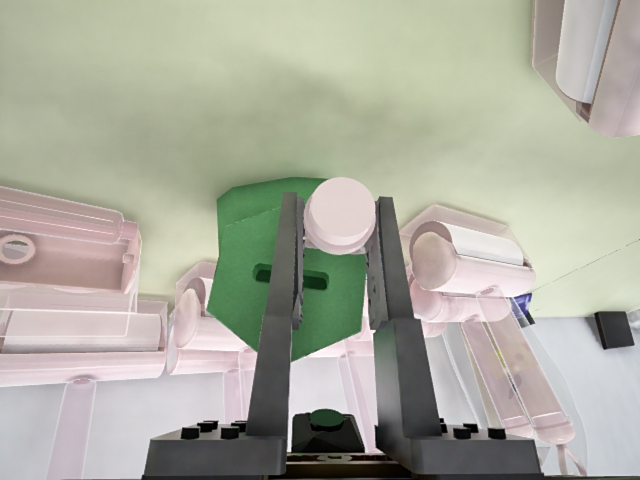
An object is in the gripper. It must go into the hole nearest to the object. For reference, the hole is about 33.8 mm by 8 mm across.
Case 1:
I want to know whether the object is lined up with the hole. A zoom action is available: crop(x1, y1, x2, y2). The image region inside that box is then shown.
crop(220, 160, 440, 380)
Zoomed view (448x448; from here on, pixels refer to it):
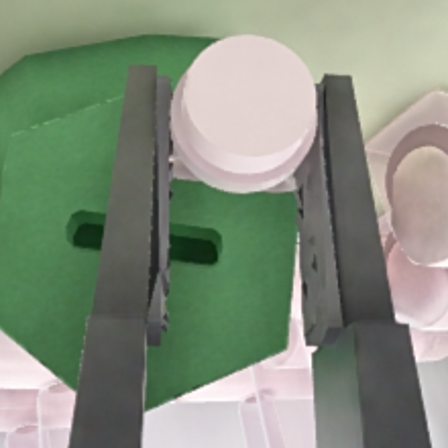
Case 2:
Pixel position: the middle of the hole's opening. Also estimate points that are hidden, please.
(144, 237)
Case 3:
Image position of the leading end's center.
(222, 178)
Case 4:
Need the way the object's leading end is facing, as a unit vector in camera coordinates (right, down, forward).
[-0.07, 0.32, 0.94]
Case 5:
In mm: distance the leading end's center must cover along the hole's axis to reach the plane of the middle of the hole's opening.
Hard to tell from nearly end-on: roughly 6 to 22 mm. A side view would settle it.
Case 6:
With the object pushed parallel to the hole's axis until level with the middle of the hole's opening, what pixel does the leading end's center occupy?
(215, 200)
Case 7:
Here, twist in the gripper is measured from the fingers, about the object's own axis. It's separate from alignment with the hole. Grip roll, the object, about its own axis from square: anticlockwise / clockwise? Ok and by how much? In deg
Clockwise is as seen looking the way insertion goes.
7° clockwise
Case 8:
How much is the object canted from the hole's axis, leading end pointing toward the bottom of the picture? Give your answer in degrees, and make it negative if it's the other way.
1
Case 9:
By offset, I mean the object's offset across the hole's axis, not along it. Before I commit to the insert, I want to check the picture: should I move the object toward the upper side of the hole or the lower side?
Move it toward the lower side in the picture.
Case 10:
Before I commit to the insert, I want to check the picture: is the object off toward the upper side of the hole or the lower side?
It's off toward the upper side in the picture.
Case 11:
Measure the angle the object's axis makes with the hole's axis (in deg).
1
